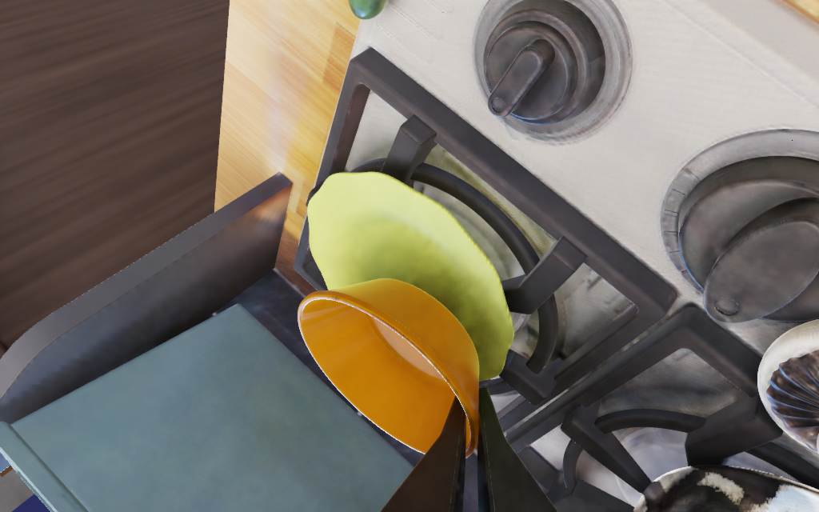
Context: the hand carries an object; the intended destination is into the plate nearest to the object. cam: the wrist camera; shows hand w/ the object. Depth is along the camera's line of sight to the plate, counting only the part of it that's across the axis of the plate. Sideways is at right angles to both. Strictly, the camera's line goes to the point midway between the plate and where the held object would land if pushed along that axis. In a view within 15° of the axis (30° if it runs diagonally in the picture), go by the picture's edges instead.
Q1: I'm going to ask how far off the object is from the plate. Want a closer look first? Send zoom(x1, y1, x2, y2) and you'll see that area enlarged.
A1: zoom(230, 90, 620, 480)
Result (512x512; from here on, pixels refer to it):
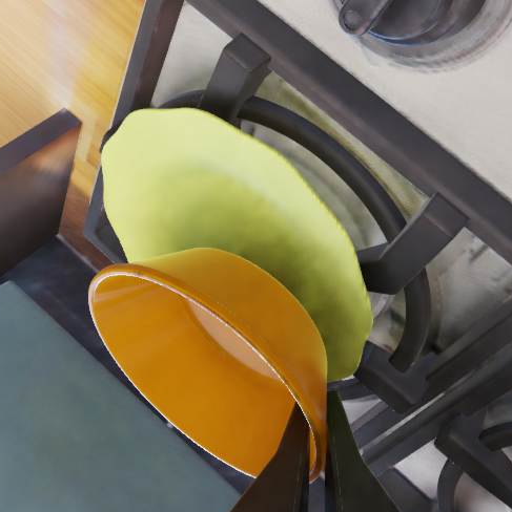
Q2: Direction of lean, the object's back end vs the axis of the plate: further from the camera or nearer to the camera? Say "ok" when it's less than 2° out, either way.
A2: further
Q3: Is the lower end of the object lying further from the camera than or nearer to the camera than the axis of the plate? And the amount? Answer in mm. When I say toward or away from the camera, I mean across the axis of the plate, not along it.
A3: 1 mm nearer
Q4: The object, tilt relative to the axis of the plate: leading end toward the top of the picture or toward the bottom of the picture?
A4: up
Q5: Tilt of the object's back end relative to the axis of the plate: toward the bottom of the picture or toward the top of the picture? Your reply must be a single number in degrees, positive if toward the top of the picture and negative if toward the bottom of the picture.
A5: -4
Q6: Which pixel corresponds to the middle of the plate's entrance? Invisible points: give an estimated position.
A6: [219, 261]
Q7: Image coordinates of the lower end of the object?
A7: [251, 316]
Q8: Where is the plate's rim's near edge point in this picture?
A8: [280, 194]
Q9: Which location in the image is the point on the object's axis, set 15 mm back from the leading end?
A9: [221, 352]
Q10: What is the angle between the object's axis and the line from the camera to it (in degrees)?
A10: 62
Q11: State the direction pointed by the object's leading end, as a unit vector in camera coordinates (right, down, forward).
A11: [0.58, -0.61, 0.54]
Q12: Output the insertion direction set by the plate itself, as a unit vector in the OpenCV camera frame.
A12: [0.59, -0.52, 0.62]
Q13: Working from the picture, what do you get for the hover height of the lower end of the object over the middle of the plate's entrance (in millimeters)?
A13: 6
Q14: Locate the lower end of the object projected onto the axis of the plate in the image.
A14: [206, 273]
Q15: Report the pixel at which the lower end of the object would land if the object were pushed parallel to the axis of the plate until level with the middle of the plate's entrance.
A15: [263, 303]
